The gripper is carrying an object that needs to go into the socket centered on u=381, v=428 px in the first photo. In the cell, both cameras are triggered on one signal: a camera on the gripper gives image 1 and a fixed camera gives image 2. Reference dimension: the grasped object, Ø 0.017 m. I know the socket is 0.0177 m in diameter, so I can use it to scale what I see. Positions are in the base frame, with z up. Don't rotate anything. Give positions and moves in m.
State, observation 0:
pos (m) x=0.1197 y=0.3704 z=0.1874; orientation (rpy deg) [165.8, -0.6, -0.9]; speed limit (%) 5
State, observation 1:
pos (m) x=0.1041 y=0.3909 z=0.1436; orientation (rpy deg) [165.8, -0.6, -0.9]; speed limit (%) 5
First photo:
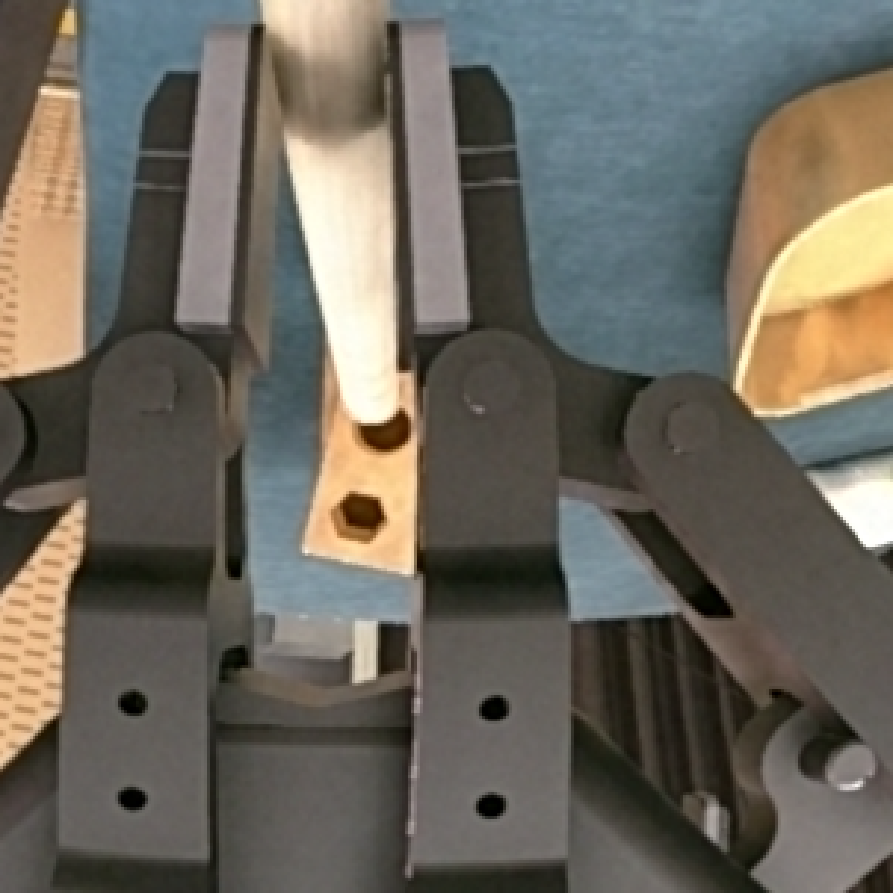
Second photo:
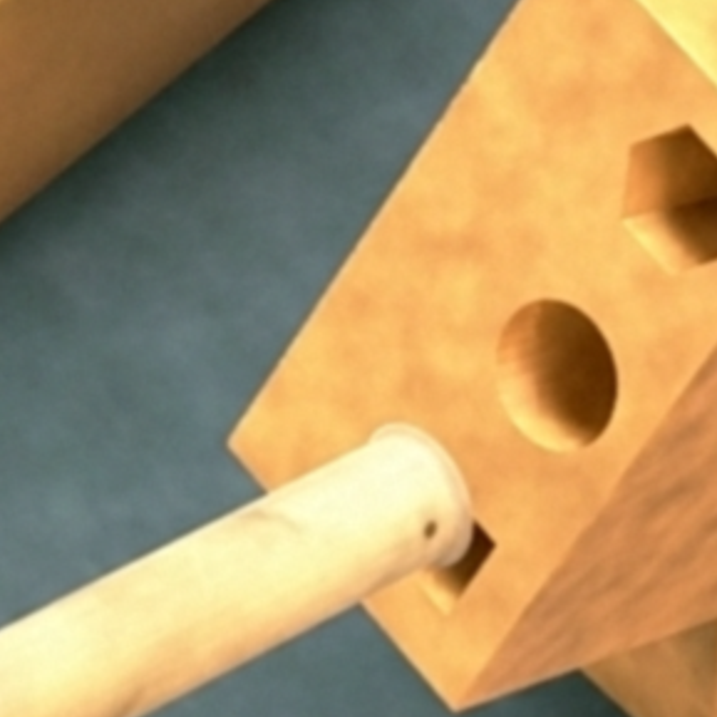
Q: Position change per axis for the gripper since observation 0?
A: x=-0.0156 y=0.0205 z=-0.0438

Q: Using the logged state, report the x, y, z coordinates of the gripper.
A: x=0.1041 y=0.3909 z=0.1436

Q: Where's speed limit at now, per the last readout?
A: 5%
